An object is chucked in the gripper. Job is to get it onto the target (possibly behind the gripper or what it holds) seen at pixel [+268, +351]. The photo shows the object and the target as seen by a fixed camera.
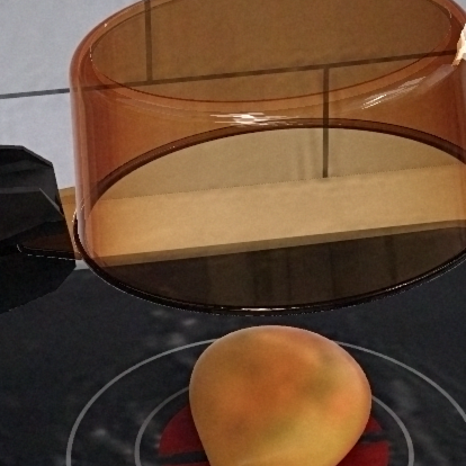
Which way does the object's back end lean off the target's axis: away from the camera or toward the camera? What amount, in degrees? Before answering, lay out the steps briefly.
If it were straight, the object would be seen about 61° from end-on
It's seen about 64° from end-on
Its back end leans 64 - 61 = 3° away from the camera, so its leading end points toward the camera
=> 3 degrees away
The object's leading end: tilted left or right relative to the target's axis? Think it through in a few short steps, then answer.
Leading end at x=283, y=210
30 mm back along its center line: x=271, y=71
If it were straight, that would be at x=283, y=74
The difference has a component of 11.5 px left
At about 5.23 px/mm, that's 11.5 / 5.23 = 2.2 mm
Its back end leans asin(2.2 / 30) = 4° that way, so its leading end points right
=> Right
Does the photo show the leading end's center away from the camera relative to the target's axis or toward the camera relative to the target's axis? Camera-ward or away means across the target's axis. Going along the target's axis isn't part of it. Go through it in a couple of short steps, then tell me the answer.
Leading end at x=283, y=210, target at x=268, y=351
Gap along the axis ≈ 36.1 mm
Pushed straight on, it lands at x=284, y=360
Its miss has a component of 9.0 px toward the camera
Scale that way ≈ 2.65 px/mm
Offset = 9.0 / 2.65 = 3.4 mm
=> Toward
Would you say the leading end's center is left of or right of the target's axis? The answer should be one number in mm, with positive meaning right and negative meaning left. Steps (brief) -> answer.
Leading end at x=283, y=210, target at x=268, y=351
Gap along the axis ≈ 36.1 mm
Pushed straight on, it lands at x=284, y=360
Its miss has a component of 15.4 px right
Scale that way ≈ 4.74 px/mm
Offset = 15.4 / 4.74 = 3.2 mm
=> +3.2
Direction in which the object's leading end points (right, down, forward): [0.12, 0.89, 0.44]
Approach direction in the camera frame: [0.05, 0.87, 0.49]
